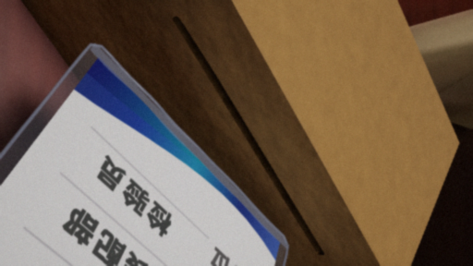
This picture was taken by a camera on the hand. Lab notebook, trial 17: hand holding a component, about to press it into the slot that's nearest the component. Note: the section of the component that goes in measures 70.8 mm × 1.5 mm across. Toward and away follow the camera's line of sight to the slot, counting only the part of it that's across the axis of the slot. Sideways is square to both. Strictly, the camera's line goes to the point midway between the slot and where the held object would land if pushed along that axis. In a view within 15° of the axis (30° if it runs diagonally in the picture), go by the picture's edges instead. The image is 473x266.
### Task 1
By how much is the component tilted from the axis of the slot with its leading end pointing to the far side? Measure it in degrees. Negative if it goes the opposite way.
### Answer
+9

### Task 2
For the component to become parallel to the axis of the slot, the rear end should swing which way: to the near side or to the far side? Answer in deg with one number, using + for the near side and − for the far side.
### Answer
-9

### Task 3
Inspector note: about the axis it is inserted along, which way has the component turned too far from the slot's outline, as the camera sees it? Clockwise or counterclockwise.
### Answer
counterclockwise

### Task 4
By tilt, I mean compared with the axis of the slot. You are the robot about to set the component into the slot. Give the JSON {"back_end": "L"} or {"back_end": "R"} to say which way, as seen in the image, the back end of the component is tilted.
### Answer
{"back_end": "R"}

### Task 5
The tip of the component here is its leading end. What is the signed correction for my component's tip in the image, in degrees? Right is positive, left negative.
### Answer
13°

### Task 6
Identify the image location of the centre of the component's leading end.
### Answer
(202, 150)

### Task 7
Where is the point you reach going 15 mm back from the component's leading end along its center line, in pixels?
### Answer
(182, 196)

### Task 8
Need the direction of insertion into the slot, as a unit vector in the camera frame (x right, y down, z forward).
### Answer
[0.49, -0.61, 0.63]

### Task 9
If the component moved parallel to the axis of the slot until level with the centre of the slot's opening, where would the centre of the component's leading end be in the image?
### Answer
(218, 131)

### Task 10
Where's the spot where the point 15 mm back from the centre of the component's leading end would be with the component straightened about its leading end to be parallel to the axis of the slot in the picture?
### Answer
(165, 193)
